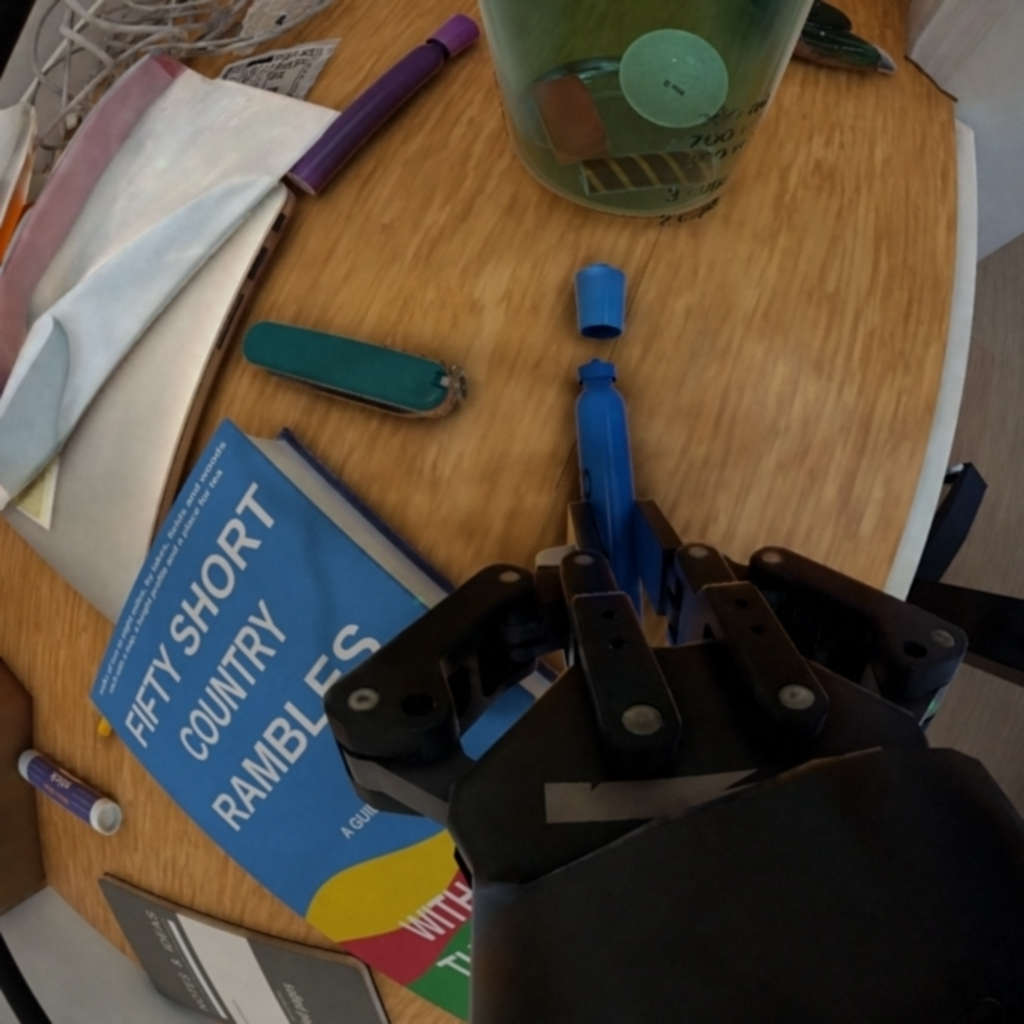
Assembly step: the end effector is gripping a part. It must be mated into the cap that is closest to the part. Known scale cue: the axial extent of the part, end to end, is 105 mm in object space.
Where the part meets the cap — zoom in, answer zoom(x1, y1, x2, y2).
zoom(520, 310, 730, 520)
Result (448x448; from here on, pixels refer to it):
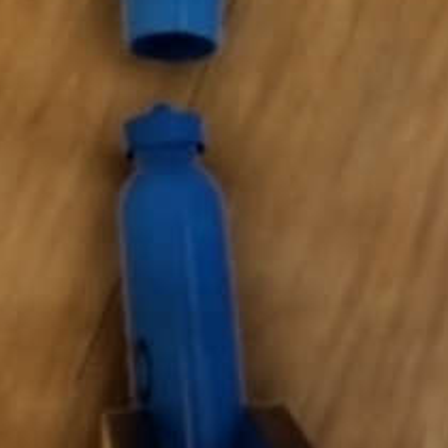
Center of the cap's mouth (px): (173, 47)
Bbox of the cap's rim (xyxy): [129, 32, 216, 61]
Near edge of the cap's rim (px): (173, 32)
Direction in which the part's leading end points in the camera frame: [-0.07, -1.00, 0.02]
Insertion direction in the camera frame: [0.03, -1.00, 0.00]
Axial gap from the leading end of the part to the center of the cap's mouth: 9.5 mm
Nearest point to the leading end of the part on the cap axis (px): (173, 102)
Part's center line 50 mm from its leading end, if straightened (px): (156, 416)
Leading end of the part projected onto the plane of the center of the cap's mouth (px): (160, 46)

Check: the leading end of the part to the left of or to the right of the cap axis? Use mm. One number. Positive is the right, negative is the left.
-2.1

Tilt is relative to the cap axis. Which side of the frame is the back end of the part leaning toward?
Right
